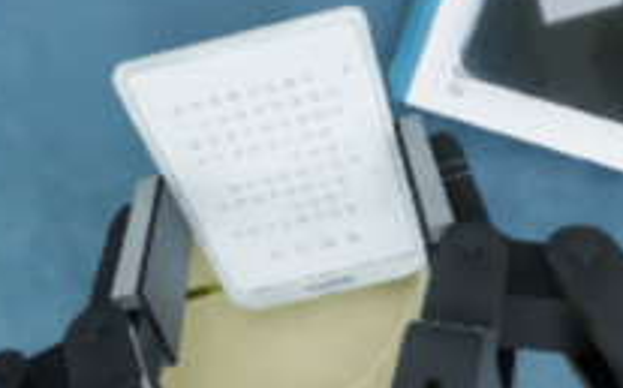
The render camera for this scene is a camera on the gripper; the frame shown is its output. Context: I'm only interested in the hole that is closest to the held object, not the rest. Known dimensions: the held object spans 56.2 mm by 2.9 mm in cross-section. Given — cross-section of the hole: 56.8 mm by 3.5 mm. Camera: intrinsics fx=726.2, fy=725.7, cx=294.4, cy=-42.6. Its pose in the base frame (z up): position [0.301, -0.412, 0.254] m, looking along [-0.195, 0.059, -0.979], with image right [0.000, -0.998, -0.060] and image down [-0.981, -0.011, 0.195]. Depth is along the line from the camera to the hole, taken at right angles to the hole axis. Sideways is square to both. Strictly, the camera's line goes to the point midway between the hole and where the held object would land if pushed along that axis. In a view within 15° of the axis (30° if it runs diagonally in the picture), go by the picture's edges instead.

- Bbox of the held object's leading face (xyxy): [253, 266, 413, 311]
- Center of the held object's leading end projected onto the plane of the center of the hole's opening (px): (335, 294)
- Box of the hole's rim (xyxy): [183, 244, 364, 301]
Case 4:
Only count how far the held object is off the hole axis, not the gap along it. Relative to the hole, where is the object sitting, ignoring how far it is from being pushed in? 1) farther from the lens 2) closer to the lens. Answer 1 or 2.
2
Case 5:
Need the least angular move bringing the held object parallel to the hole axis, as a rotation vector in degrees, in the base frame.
[-2, 1, 4]
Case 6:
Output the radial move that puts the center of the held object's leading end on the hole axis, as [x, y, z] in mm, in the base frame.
[-1.8, 18.8, -10.9]
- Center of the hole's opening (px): (272, 273)
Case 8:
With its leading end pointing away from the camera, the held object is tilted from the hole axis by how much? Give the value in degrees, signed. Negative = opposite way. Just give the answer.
3
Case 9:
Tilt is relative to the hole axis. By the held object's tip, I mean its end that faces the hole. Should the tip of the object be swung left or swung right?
It should be swung right.
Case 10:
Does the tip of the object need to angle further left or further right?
Further right
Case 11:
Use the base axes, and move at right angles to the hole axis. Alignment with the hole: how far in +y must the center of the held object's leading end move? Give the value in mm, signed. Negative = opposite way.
18.8
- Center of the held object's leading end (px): (332, 289)
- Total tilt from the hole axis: 4°
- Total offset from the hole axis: 21.8 mm
